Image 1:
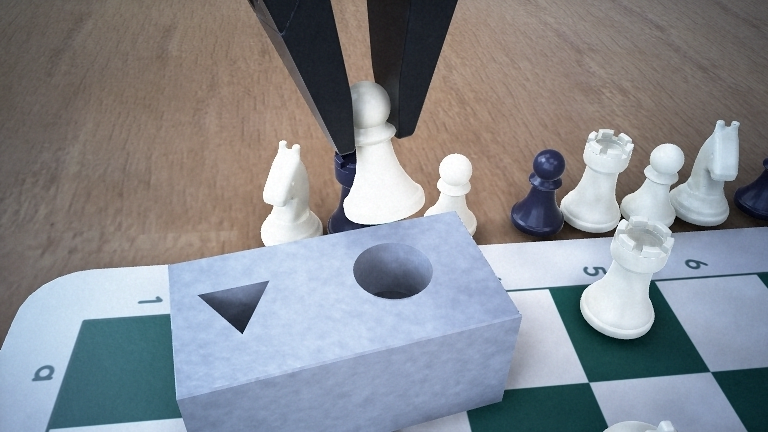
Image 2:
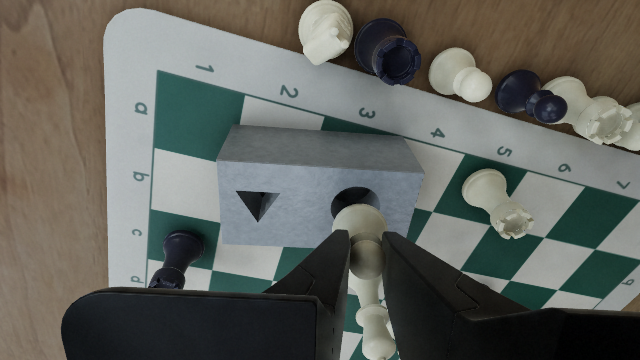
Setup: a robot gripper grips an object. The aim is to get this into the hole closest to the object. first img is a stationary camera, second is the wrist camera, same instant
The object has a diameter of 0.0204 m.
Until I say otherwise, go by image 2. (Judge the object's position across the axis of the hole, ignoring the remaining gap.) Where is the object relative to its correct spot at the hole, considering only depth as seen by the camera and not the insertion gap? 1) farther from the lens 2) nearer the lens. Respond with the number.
2
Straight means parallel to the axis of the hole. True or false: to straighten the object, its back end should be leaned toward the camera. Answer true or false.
false
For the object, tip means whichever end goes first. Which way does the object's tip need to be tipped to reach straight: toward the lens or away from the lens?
Toward the lens, by 19°.
